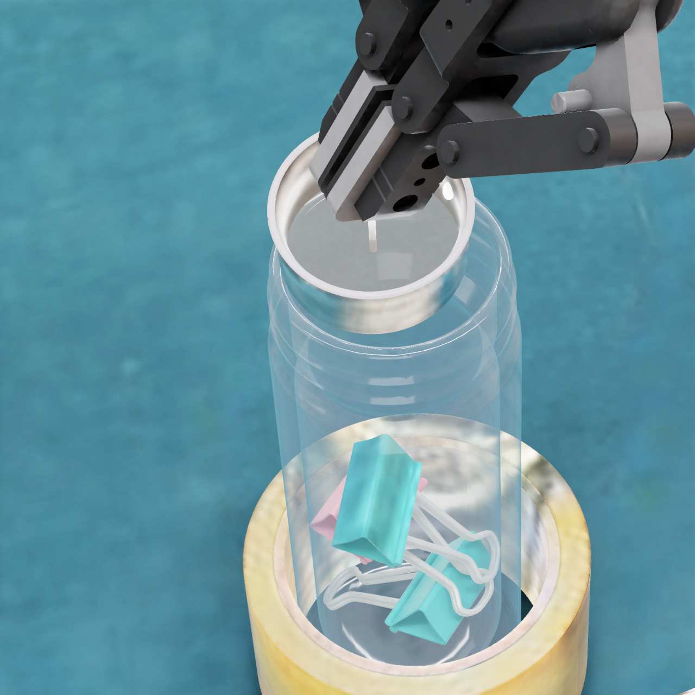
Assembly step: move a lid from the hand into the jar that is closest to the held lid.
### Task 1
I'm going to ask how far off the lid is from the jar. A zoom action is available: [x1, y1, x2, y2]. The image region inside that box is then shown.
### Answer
[110, 30, 540, 460]
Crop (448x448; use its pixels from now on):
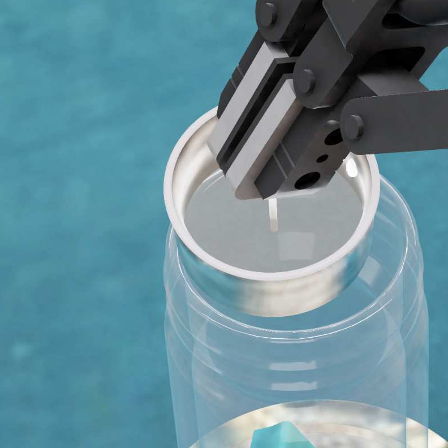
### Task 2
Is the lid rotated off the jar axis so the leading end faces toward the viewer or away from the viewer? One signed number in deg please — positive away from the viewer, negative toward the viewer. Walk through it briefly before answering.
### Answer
If it were straight, the lid would be seen about 40° from end-on
It's seen about 29° from end-on
Its upper end leans 40 - 29 = 11° toward the viewer, so its leading end points away from the viewer
Answer: 11
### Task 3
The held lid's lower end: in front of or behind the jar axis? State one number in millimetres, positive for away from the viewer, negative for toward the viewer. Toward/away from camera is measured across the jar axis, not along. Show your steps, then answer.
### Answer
Leading end at (274, 229), jar at (291, 240)
Gap along the axis ≈ 6.3 mm
Pushed straight in, it lands at (275, 246)
Its miss has a component of 4.6 px toward the viewer
Scale that way ≈ 3.18 px/mm
Offset = 4.6 / 3.18 = 1.4 mm
Answer: -1.4
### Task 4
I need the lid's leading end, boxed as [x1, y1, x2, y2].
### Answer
[175, 145, 372, 317]
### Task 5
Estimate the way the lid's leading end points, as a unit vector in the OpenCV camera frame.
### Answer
[0.04, 0.46, 0.89]
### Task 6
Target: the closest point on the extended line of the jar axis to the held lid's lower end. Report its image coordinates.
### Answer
(290, 224)
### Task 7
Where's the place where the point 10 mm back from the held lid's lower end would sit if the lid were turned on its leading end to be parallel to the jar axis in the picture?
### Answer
(272, 202)
